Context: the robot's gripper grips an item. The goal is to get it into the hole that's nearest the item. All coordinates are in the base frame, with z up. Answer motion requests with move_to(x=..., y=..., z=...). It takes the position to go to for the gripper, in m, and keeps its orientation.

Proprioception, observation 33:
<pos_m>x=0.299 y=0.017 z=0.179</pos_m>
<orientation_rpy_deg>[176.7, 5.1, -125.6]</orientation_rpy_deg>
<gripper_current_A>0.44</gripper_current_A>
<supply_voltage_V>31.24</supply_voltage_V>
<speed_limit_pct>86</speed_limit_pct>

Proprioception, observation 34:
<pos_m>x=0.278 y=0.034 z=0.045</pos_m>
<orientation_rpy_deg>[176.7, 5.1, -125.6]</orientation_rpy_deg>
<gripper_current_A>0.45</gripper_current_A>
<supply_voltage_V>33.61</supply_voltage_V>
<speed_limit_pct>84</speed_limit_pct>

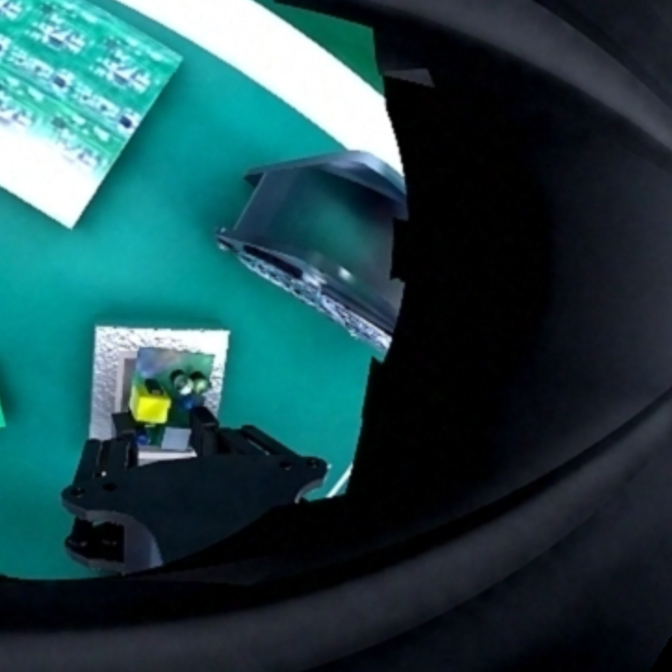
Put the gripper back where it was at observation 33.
move_to(x=0.299, y=0.017, z=0.179)

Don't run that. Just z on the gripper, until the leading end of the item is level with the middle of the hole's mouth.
move_to(x=0.278, y=0.034, z=0.031)
